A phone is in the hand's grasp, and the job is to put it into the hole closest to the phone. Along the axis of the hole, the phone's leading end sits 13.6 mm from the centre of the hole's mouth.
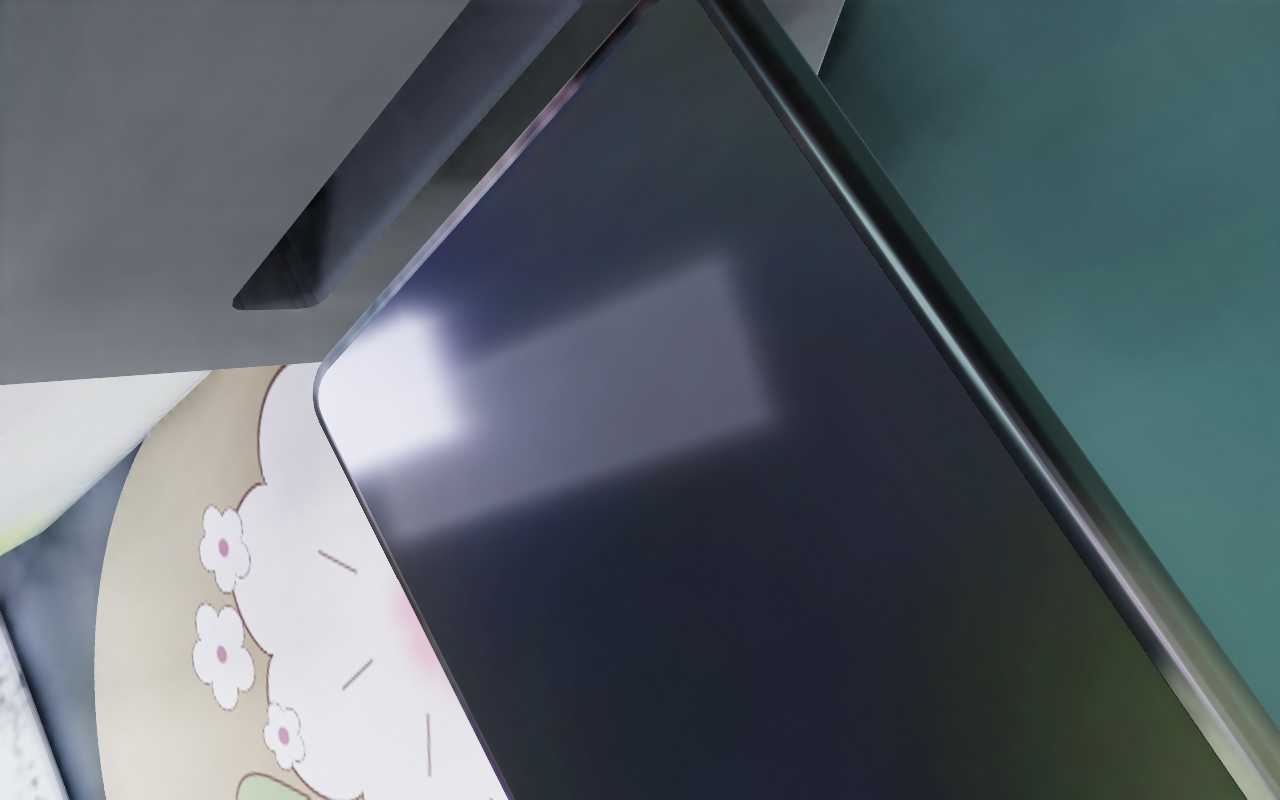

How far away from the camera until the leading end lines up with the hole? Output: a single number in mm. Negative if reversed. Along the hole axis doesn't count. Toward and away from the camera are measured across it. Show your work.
Leading end at (489, 196), hole at (427, 124)
Gap along the axis ≈ 13.6 mm
Pushed straight in, it lands at (438, 97)
Its miss has a component of 19.0 px towards the camera
Scale that way ≈ 4.97 px/mm
Offset = 19.0 / 4.97 = 3.8 mm
=> 3.8
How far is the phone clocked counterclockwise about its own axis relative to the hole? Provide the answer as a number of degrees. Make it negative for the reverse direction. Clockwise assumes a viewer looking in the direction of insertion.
-2
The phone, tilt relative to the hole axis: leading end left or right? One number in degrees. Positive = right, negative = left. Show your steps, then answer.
Leading end at (489, 196)
50 mm back along its center line: (728, 605)
If it were straight, that would be at (708, 617)
The difference has a component of 23.6 px right
At about 10.44 px/mm, that's 23.6 / 10.44 = 2.3 mm
Its tail end leans asin(2.3 / 50) = 3° that way, so its leading end points left
=> -3
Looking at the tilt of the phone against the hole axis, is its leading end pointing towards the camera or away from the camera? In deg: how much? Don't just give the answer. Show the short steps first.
If it were straight, the phone would be seen about 63° from end-on
It's seen about 62° from end-on
Its tail end leans 63 - 62 = 1° towards the camera, so its leading end points away from the camera
=> Away, 1 degree
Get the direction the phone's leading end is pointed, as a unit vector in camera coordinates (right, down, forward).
[-0.49, -0.83, 0.27]
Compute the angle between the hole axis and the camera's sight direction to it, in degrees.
58 degrees
